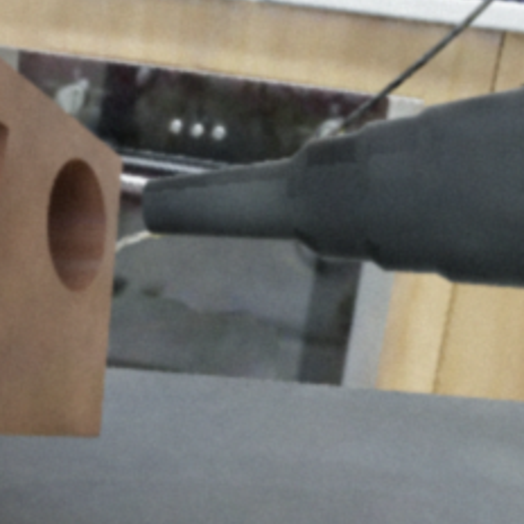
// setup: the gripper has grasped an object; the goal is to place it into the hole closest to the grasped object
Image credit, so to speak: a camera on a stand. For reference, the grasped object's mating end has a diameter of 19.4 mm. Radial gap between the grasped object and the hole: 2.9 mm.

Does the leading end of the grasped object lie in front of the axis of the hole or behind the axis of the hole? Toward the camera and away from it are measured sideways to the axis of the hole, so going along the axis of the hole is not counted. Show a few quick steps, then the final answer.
Leading end at (151,206), hole at (78,223)
Gap along the axis ≈ 16.0 mm
Pushed straight in, it lands at (74,209)
Its miss has a component of 4.5 px toward the viewer
Scale that way ≈ 2.34 px/mm
Offset = 4.5 / 2.34 = 1.9 mm
=> in front
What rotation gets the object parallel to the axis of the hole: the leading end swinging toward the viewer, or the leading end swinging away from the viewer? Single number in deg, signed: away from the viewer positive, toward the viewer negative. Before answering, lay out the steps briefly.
If it were straight, the object would be seen about 69° from end-on
It's seen about 70° from end-on
Its tail end leans 70 - 69 = 1° away from the viewer, so its leading end points toward the viewer
=> 1
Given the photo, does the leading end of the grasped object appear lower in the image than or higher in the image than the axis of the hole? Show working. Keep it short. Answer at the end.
Leading end at (151,206), hole at (78,223)
Gap along the axis ≈ 16.0 mm
Pushed straight in, it lands at (74,209)
Its miss has a component of 14.9 px toward the top of the picture
Scale that way ≈ 5.27 px/mm
Offset = 14.9 / 5.27 = 2.8 mm
=> higher
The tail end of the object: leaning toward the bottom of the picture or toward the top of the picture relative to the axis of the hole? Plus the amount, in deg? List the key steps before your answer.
Leading end at (151,206)
50 mm back along its center line: (446,190)
If it were straight, that would be at (447,198)
The difference has a component of 7.7 px toward the top of the picture
At about 6.45 px/mm, that's 7.7 / 6.45 = 1.2 mm
Its tail end leans asin(1.2 / 50) = 1° that way, so its leading end points toward the bottom of the picture
=> 1° up
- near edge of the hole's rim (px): (47,225)
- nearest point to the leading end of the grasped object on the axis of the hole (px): (155,222)
